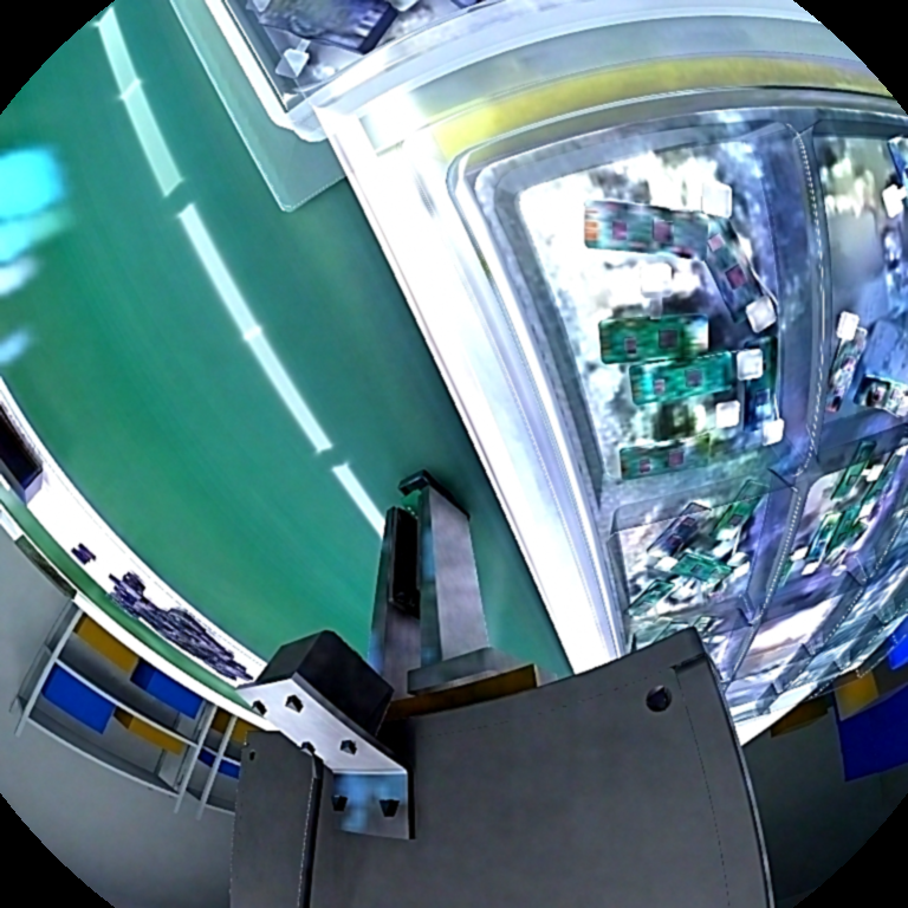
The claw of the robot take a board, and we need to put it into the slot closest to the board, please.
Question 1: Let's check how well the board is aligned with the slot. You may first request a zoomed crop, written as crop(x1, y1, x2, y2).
crop(390, 460, 510, 580)
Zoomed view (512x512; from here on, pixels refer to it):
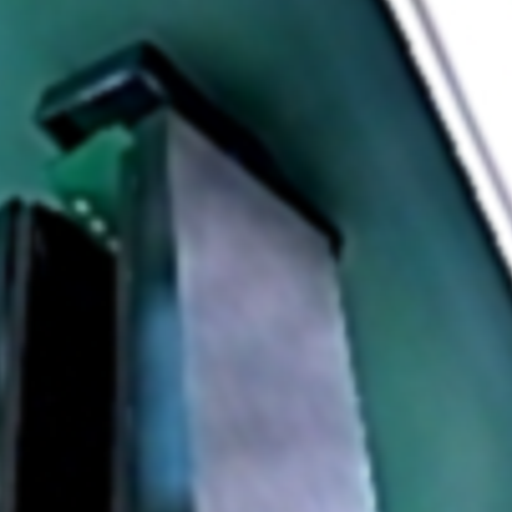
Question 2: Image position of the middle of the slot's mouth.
[188, 194]
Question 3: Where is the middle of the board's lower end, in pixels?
[172, 252]
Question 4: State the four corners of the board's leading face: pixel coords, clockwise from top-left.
[40, 168], [124, 116], [303, 332], [217, 376]
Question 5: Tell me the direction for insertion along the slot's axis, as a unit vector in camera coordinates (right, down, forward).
[0.16, -0.62, 0.77]
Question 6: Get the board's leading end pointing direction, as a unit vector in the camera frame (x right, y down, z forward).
[0.17, -0.38, 0.91]
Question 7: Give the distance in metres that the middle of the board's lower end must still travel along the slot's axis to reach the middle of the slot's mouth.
0.0082 m
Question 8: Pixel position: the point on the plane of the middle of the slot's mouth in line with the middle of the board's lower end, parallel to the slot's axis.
[189, 192]
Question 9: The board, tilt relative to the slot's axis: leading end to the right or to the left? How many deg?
right, 5°
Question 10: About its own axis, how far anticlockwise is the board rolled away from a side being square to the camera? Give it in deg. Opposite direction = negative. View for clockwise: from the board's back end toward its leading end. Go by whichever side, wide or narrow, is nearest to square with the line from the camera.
-32
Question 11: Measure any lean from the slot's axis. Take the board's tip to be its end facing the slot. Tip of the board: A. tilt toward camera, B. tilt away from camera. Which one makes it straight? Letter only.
A
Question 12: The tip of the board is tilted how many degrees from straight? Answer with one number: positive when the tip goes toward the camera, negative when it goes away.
-16°
